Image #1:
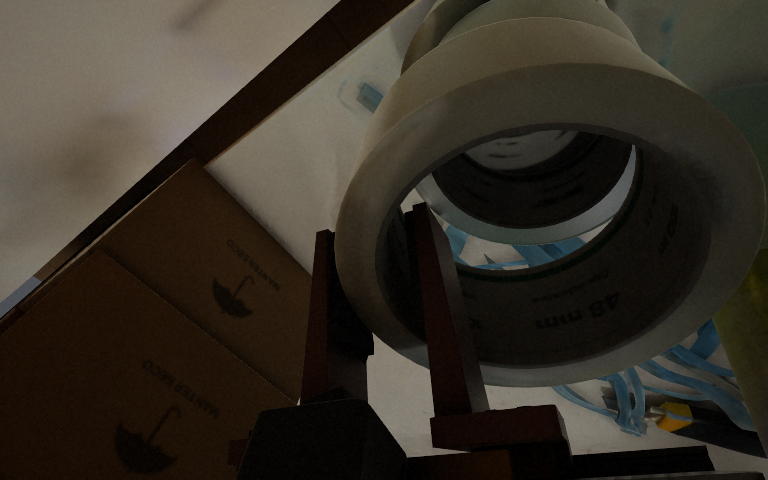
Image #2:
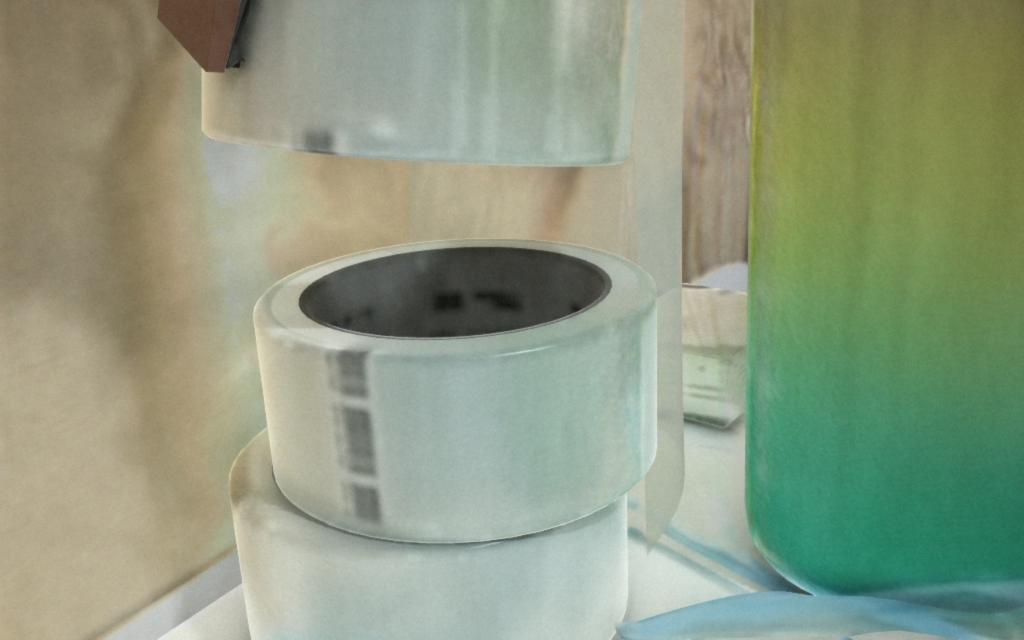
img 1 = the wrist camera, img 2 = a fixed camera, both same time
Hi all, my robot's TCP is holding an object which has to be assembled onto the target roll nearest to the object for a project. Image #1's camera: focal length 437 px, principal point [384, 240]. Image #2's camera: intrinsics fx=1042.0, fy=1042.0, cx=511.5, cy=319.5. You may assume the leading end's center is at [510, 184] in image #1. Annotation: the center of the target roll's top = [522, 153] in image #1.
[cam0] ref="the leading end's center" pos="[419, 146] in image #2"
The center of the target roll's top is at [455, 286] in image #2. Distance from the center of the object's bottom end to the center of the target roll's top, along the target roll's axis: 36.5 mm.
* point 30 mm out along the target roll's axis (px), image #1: [520, 193]
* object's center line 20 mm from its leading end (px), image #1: [517, 216]
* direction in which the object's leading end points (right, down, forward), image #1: [0.11, -0.61, 0.79]
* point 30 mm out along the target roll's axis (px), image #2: [448, 173]
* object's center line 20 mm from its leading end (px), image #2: [423, 66]
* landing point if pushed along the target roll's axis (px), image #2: [429, 282]
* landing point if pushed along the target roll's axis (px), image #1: [513, 135]
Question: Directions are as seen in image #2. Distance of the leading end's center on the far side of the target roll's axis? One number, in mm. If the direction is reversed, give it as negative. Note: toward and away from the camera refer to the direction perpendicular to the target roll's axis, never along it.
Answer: 6.0
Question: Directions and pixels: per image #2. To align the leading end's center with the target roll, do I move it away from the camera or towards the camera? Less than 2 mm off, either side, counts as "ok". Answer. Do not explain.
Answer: towards
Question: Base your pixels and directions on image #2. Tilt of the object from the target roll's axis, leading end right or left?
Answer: left
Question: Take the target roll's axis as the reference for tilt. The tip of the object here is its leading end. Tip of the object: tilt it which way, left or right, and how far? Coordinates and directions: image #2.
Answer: 7° to the right
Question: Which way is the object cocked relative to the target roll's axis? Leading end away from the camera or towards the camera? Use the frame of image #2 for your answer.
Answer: towards
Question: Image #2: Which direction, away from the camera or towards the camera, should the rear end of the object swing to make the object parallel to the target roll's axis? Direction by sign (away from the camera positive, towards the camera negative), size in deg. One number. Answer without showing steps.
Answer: -6
